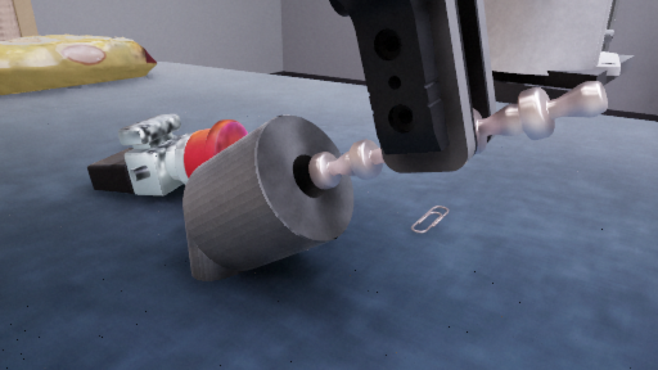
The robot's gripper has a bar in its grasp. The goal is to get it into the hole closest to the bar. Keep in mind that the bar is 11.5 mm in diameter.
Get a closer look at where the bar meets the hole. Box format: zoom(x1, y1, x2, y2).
zoom(250, 100, 410, 260)
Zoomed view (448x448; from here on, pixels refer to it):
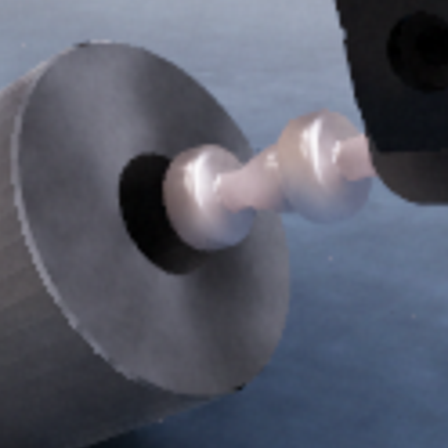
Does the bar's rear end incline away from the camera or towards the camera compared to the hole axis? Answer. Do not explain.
towards
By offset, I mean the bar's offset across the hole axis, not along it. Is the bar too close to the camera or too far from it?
Too far
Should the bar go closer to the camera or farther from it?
Closer
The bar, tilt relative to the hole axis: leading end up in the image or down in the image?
up
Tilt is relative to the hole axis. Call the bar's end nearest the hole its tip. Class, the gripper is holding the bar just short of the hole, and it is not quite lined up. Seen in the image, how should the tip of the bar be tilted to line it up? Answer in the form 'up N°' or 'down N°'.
down 9°
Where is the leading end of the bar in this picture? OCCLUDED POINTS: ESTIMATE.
(195, 201)
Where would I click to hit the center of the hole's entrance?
(166, 213)
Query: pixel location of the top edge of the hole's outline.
(137, 154)
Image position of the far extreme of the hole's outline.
(202, 196)
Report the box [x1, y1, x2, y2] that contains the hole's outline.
[118, 153, 212, 275]
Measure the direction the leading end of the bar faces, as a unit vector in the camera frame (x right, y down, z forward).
[-0.75, 0.18, 0.64]
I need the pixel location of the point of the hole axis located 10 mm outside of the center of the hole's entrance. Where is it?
(232, 181)
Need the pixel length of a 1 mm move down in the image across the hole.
9.0
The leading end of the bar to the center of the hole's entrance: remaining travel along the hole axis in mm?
2.3 mm
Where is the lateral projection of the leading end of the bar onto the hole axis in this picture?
(181, 206)
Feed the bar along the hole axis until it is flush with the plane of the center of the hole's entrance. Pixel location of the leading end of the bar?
(181, 208)
